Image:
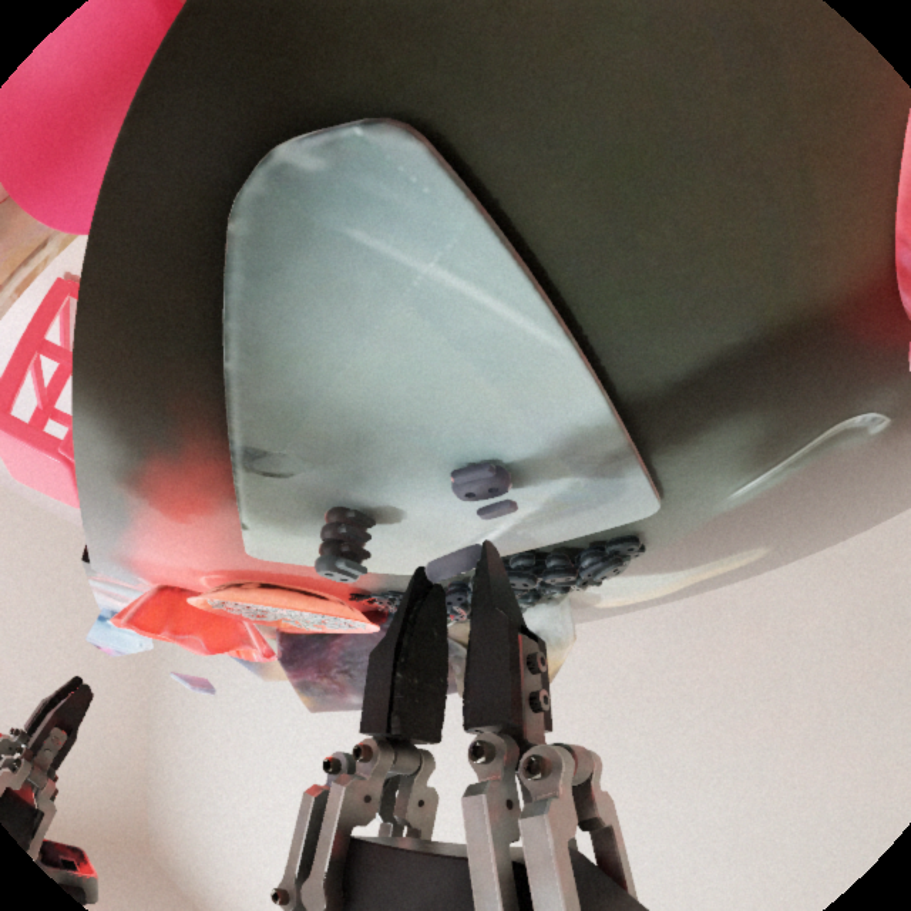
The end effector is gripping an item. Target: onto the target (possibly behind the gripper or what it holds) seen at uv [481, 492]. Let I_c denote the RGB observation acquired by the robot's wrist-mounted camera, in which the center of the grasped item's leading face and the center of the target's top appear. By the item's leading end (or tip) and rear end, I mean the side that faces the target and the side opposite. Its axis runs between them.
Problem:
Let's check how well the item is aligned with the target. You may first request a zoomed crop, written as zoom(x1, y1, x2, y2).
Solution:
zoom(320, 440, 510, 630)
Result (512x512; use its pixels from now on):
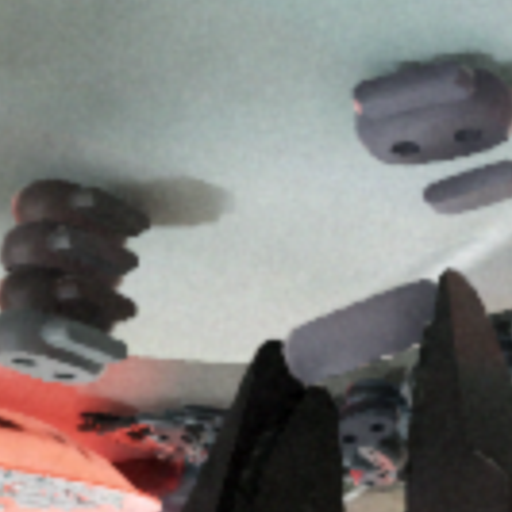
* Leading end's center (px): (358, 305)
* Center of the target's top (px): (437, 141)
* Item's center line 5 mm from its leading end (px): (372, 343)
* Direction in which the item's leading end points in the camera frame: [-0.35, -0.89, 0.29]
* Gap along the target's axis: 23 mm
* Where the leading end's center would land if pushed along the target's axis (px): (356, 139)

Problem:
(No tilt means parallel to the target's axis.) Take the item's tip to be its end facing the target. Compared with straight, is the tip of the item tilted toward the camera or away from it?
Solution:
The tip is tilted 15° toward the camera.

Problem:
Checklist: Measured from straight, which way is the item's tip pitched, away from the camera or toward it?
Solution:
The tip is pitched 15° toward the camera.

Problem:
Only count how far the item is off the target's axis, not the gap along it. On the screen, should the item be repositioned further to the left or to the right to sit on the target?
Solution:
It should be repositioned further to the right.

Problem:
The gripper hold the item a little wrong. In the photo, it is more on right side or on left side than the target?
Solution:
Left side
